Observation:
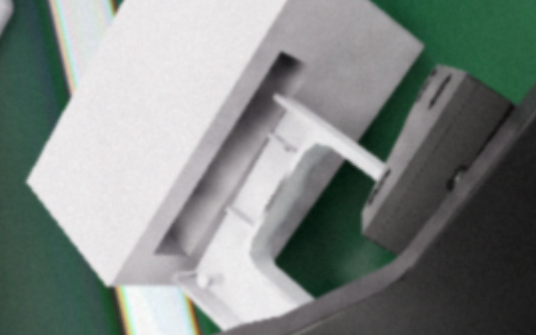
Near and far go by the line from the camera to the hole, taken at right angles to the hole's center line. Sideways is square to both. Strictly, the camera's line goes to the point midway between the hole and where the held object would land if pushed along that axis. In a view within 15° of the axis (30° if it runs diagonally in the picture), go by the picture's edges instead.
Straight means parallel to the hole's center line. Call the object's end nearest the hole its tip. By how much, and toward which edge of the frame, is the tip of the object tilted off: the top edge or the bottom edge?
5° toward the bottom edge
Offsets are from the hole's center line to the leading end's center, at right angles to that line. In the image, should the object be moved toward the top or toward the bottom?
Top
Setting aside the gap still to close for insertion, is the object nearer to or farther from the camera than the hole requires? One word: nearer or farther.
farther
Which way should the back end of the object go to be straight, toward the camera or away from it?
Toward the camera, by 4°.
